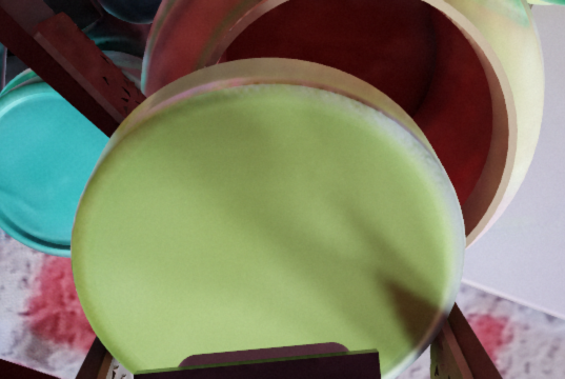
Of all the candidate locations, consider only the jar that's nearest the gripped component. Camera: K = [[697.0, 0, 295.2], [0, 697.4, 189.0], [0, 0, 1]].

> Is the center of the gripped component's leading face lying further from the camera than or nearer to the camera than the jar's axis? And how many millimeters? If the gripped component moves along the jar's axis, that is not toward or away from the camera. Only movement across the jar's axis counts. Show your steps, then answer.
Leading end at (269, 235), jar at (351, 148)
Gap along the axis ≈ 10.0 mm
Pushed straight on, it lands at (271, 218)
Its miss has a component of 67.7 px further from the camera
Scale that way ≈ 3.9 px/mm
Offset = 67.7 / 3.9 = 17.4 mm
So: Further, 17.4 mm

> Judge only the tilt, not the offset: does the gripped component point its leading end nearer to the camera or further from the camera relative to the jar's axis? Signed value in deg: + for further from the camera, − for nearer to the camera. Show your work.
If it were straight, the gripped component would be seen about 24° from end-on
It's seen about 30° from end-on
Its rear end leans 30 - 24 = 6° further from the camera, so its leading end points nearer to the camera
So: -6

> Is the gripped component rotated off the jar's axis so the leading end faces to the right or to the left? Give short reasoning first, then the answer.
Leading end at (269, 235)
10 mm back along its center line: (270, 257)
If it were straight, that would be at (267, 254)
The difference has a component of 2.5 px to the right
At about 4.55 px/mm, that's 2.5 / 4.55 = 0.5 mm
Its rear end leans asin(0.5 / 10) = 3° that way, so its leading end points to the left
So: Left

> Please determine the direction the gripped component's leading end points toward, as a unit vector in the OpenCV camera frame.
[-0.05, -0.44, 0.90]
